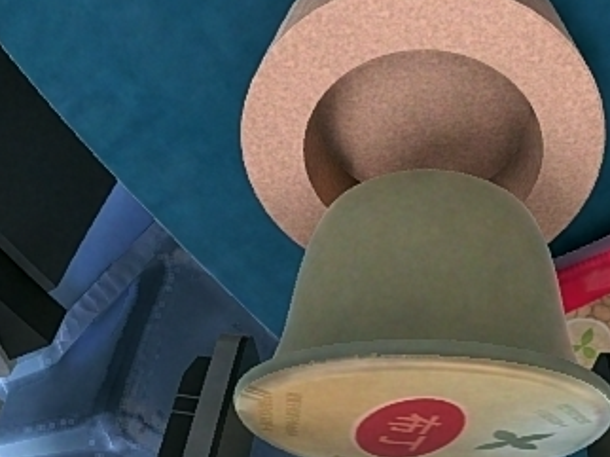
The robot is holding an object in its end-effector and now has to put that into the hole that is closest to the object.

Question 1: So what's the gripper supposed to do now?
Tilt the object's tail end 10° closer to the camera, pivoting on its leading end. Shift the object 1 mm left and 11 mm closer to the camera. Then slide it straight in.
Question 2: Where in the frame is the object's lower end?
(428, 239)
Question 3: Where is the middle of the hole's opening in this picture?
(423, 160)
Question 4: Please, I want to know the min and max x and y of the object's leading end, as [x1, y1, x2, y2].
[321, 164, 536, 295]
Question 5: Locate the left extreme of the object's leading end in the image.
(322, 238)
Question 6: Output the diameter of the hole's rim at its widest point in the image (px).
240 px
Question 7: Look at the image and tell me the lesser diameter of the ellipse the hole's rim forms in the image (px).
197 px
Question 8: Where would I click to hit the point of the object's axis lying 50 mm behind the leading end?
(424, 435)
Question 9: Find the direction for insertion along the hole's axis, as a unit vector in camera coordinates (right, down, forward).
[0.00, -0.64, 0.77]
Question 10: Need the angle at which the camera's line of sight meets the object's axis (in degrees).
53°
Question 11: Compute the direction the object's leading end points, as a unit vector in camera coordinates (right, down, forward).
[0.03, -0.77, 0.64]
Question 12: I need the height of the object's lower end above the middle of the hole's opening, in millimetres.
19 mm
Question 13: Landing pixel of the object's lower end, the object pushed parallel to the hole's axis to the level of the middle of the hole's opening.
(427, 191)
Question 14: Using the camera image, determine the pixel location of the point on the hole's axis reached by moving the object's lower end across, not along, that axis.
(424, 206)
